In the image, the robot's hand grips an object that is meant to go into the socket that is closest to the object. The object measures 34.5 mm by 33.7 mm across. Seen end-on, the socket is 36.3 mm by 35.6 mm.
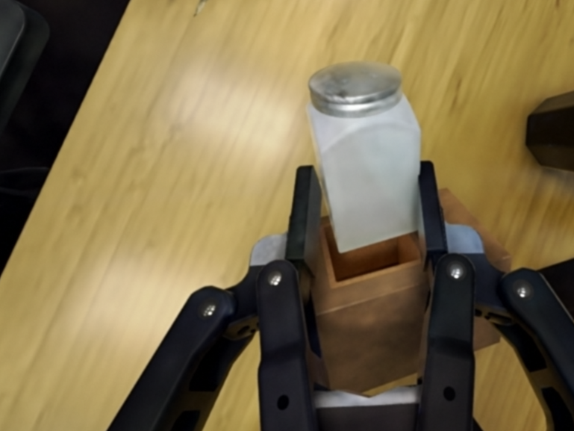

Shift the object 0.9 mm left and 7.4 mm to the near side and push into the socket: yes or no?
No. Swing the object's rear end 9° to the far side, pivoting on its leading end. Then make that move, and guide it straight in.
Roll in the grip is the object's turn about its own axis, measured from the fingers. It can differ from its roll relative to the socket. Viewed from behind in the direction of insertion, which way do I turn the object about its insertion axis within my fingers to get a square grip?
Clockwise
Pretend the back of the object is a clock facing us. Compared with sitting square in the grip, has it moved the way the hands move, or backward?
It has moved backward, 17°.
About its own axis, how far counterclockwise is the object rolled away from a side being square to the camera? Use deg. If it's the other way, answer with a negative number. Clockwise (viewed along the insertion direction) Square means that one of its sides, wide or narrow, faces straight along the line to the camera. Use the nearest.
13
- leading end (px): (368, 214)
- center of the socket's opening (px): (369, 241)
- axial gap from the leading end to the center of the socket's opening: 9.2 mm
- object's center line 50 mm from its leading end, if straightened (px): (356, 108)
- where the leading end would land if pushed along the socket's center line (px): (370, 230)
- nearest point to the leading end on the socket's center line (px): (367, 225)
